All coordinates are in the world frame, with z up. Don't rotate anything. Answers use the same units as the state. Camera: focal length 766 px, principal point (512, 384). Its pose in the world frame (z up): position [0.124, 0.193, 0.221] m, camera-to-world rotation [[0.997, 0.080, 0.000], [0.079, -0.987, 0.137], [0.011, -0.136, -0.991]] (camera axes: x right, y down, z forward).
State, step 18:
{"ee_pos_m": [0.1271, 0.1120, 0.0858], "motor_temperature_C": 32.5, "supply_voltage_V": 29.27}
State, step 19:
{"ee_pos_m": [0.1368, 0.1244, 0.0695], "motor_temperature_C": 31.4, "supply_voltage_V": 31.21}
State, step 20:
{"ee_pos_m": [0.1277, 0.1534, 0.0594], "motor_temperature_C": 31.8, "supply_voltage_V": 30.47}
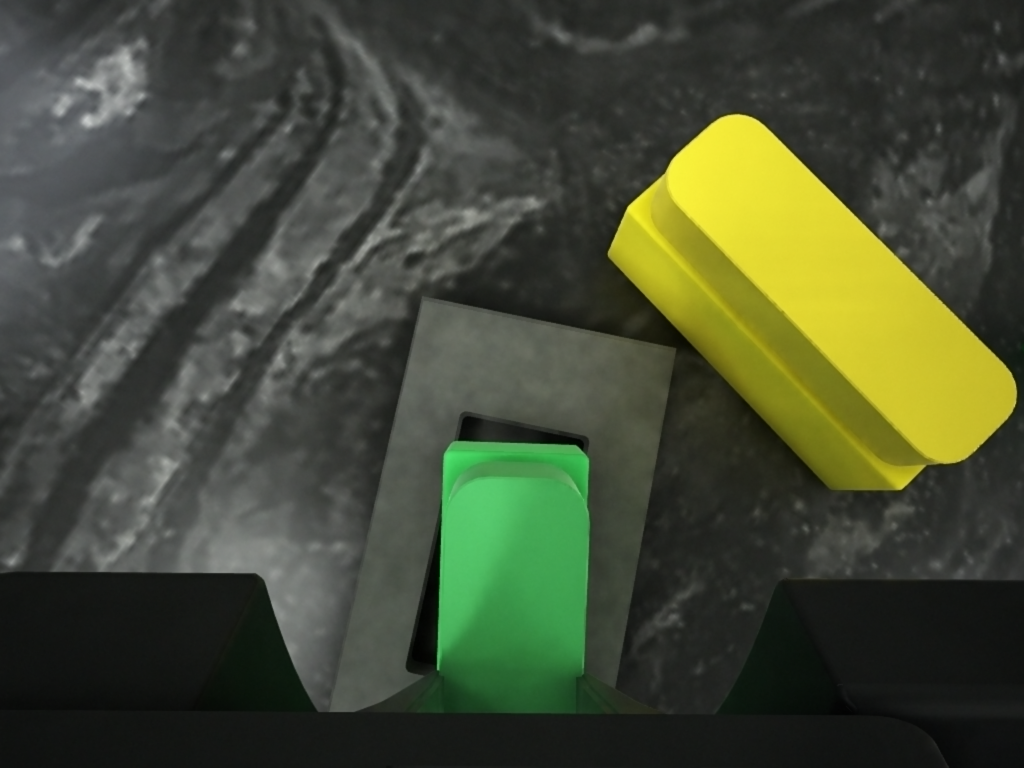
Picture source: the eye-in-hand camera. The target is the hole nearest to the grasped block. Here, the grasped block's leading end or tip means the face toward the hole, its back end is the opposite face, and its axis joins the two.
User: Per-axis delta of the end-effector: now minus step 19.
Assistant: [-0.0091, 0.0290, -0.0101]
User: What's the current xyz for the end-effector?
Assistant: [0.1277, 0.1534, 0.0594]
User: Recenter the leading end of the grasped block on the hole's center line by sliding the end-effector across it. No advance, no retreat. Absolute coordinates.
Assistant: [0.1246, 0.1577, 0.0594]
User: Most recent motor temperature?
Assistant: 31.8 C
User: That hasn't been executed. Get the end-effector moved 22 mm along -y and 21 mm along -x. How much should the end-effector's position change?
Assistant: [-0.0210, -0.0220, 0.0000]
